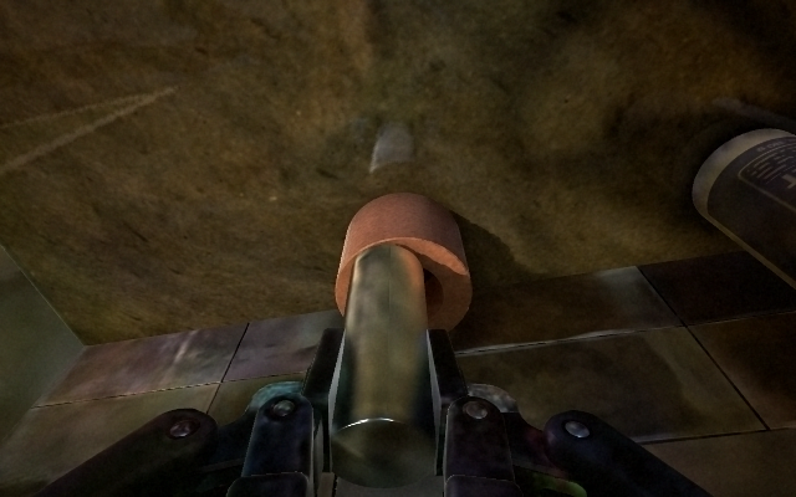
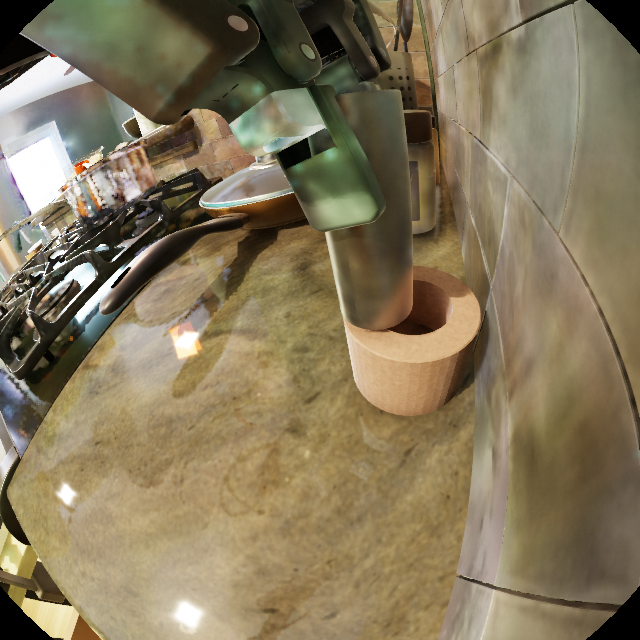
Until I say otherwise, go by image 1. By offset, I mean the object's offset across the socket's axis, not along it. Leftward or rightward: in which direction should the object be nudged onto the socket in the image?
Rightward
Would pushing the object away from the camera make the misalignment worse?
No
